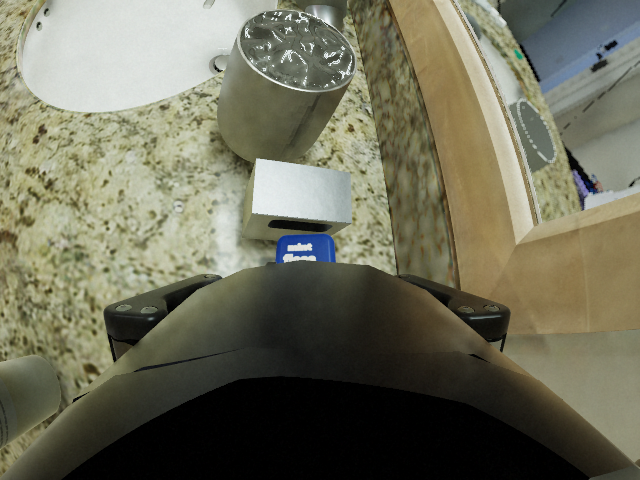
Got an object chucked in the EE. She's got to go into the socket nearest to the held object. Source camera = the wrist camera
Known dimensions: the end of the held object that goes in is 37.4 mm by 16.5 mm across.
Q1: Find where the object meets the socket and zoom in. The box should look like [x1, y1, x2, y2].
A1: [230, 170, 370, 310]
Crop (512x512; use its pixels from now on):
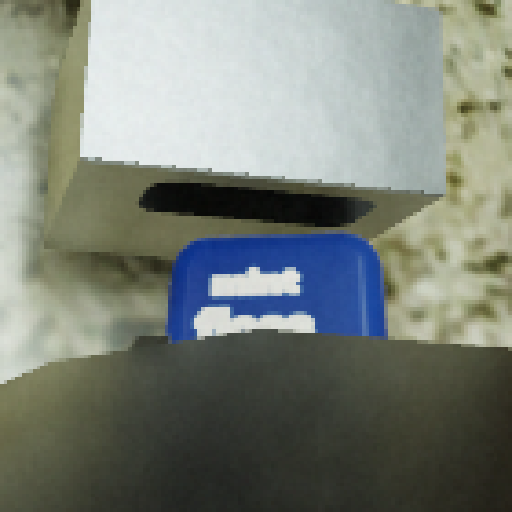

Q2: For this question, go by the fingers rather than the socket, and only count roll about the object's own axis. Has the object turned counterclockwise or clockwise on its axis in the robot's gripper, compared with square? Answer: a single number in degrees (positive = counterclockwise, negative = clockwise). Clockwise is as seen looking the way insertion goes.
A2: 6.6

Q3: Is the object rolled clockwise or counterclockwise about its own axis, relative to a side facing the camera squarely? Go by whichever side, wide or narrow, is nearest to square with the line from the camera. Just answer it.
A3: counterclockwise

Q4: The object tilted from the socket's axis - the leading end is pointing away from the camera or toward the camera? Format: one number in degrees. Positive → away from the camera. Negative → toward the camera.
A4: 14.2

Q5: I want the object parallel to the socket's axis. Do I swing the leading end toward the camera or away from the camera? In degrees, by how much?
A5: toward, 14.2 degrees

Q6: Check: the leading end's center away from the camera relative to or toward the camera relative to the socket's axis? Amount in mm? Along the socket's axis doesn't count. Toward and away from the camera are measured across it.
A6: Can't tell exactly from this view: probably between 16.0 mm toward and 5.0 mm toward. I'd look again from closer, or from another side.

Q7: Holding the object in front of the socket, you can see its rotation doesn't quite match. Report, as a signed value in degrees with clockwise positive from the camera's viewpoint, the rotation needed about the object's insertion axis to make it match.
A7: +23.3 degrees

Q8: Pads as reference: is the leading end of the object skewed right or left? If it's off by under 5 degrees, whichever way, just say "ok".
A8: ok

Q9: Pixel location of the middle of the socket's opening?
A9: (256, 205)

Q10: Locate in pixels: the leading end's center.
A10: (278, 247)

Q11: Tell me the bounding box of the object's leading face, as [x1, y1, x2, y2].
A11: [188, 226, 367, 267]

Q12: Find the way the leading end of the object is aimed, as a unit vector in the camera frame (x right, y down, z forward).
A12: [0.00, -0.89, 0.45]

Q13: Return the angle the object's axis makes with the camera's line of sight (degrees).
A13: 62.7 degrees

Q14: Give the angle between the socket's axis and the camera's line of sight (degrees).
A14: 74.7 degrees

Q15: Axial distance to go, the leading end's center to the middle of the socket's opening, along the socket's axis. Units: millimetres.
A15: 9.3 mm

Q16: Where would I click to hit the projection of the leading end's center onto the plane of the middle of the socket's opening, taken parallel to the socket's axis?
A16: (279, 196)
